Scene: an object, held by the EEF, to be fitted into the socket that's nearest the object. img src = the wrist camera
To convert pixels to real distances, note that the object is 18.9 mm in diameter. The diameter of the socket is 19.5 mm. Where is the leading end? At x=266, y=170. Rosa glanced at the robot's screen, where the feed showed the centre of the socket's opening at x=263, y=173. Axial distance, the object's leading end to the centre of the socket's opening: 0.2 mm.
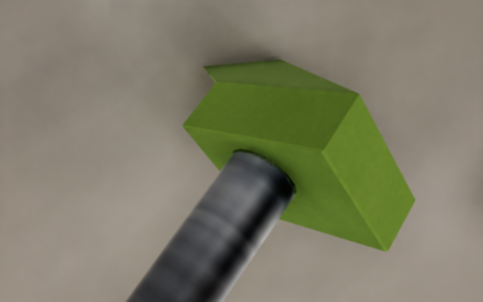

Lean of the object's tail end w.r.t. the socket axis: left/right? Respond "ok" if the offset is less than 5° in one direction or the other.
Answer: ok

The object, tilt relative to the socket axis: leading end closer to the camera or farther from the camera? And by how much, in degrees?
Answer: closer, 0.5°

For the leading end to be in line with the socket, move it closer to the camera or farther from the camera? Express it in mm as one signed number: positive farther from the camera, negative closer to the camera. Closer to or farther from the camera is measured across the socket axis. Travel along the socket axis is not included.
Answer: 3

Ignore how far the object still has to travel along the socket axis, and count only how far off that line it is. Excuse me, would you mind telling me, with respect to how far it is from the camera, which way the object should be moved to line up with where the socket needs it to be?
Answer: Farther from the camera
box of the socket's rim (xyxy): [231, 148, 296, 196]
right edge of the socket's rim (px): x=295, y=194
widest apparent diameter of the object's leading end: 69 px
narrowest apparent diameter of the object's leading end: 25 px
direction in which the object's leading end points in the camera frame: [0.55, -0.75, 0.36]
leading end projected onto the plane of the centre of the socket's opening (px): x=267, y=169
